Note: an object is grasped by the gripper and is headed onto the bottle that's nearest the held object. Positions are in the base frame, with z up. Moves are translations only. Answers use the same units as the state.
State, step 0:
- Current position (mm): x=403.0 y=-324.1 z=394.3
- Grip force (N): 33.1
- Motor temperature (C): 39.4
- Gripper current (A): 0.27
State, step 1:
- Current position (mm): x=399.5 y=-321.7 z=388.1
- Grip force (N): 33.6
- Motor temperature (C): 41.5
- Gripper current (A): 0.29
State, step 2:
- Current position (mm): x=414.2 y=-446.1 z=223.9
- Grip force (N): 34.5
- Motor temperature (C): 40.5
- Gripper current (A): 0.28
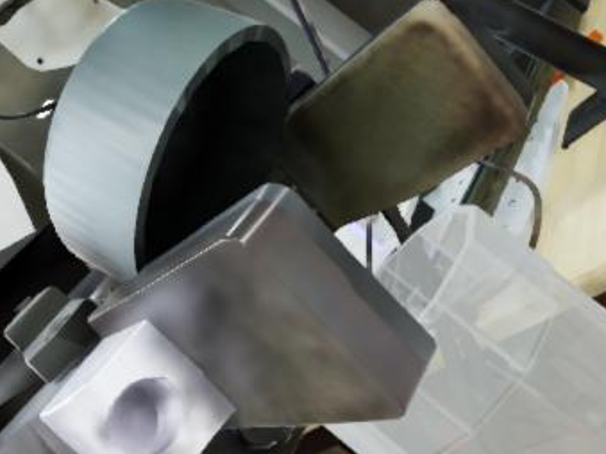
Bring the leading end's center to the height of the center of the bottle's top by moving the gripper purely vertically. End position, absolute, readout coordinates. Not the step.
x=414.2 y=-446.1 z=195.6

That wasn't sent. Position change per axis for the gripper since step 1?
x=14.7 y=-124.4 z=-164.2
